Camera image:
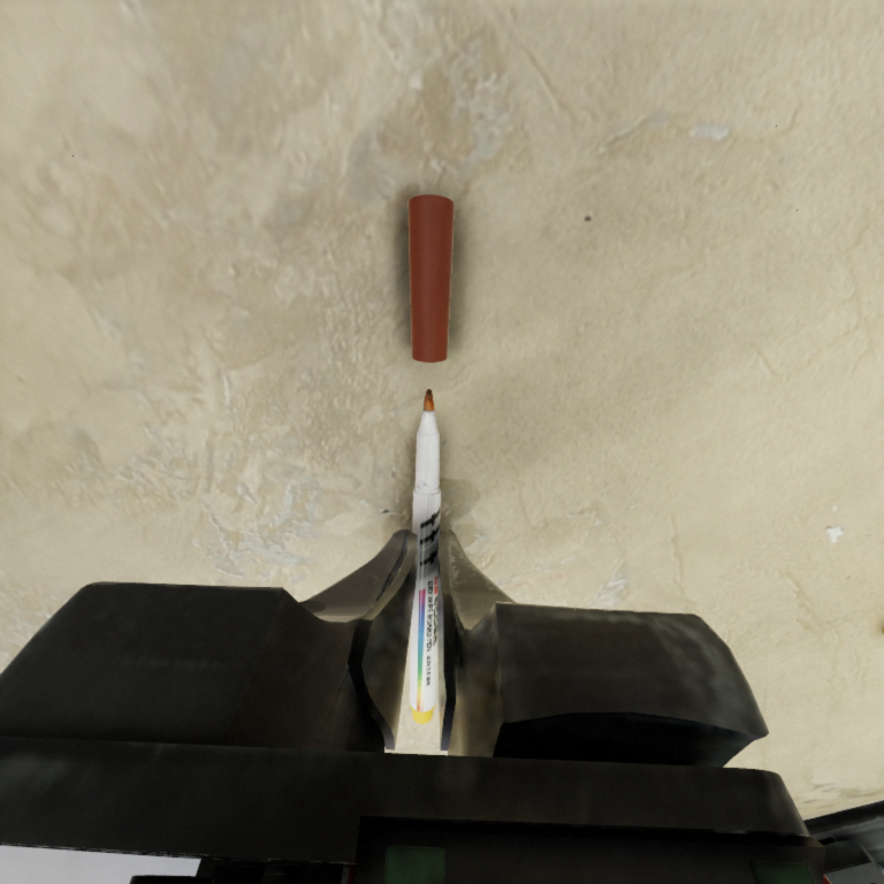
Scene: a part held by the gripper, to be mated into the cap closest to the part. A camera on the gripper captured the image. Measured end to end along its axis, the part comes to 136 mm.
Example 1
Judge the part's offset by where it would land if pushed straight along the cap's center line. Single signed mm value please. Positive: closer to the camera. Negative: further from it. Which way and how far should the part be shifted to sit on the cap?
8.5
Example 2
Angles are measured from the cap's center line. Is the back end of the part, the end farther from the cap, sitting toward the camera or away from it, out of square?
Toward the camera
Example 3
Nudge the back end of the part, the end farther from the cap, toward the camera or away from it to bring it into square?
Away from it
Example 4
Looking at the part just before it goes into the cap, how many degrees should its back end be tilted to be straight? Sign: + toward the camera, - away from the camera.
-14°
